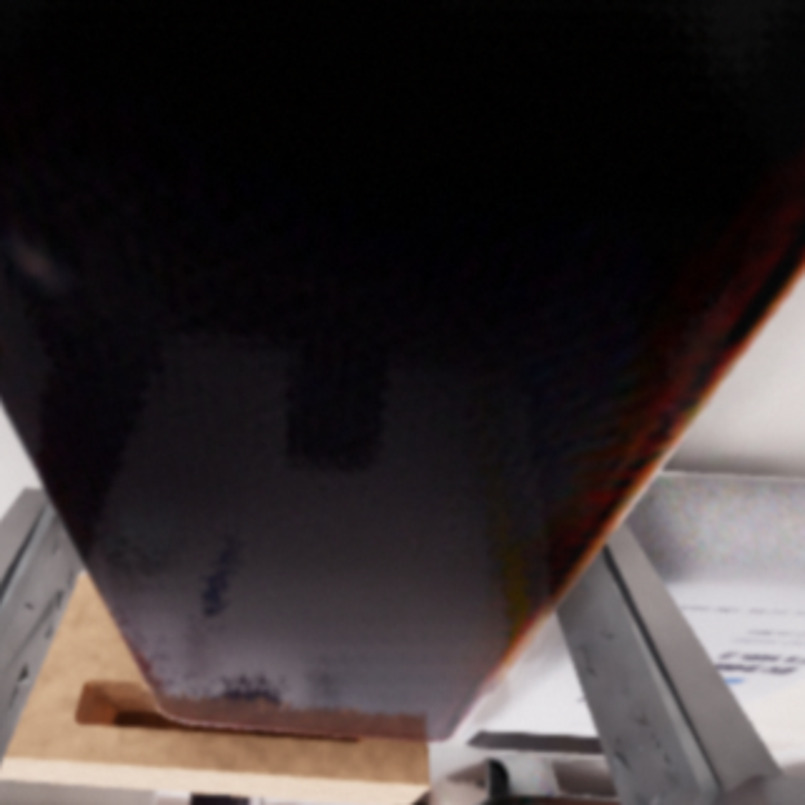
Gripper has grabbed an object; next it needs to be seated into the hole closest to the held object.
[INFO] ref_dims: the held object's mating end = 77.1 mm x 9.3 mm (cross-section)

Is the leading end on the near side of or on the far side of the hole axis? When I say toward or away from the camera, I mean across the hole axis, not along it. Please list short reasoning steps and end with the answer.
Leading end at (309,720), hole at (221,710)
Gap along the axis ≈ 2.0 mm
Pushed straight in, it lands at (309,722)
Its miss has a component of 34.5 px to the near side
Scale that way ≈ 3.62 px/mm
Offset = 34.5 / 3.62 = 9.5 mm
Answer: near side
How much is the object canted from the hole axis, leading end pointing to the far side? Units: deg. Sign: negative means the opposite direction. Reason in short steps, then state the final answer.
If it were straight, the object would be seen about 15° from end-on
It's seen about 19° from end-on
Its back end leans 19 - 15 = 4° to the far side, so its leading end points to the near side
Answer: -4
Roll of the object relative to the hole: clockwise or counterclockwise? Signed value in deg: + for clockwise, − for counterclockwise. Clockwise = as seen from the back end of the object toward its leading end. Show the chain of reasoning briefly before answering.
Across its leading end, its midline runs from (184,710) to (435,730)
Matched to the hole, that would run from (184,711) to (435,728)
So it's rolled about 1° clockwise
Answer: 1
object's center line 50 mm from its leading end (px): (316,632)
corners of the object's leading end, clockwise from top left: (187,695), (434,714), (437,746), (181,725)
